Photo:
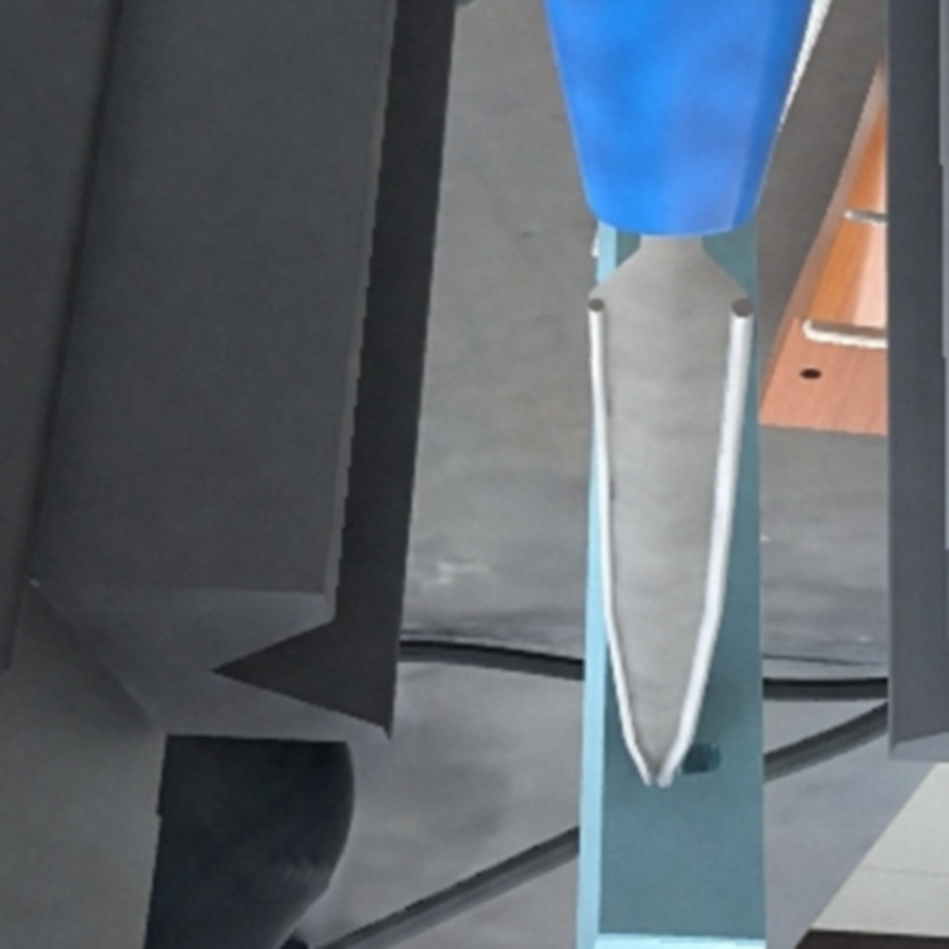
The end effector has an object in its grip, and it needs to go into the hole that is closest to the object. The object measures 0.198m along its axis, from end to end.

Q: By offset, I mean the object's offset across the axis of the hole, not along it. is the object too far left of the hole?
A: yes
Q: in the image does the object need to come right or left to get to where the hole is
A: right
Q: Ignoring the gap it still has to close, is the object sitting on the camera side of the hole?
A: Yes
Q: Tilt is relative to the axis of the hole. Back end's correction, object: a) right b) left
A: a
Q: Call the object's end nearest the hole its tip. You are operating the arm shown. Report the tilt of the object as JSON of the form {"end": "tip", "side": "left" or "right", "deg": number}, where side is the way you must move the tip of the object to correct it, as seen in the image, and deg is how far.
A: {"end": "tip", "side": "left", "deg": 5}
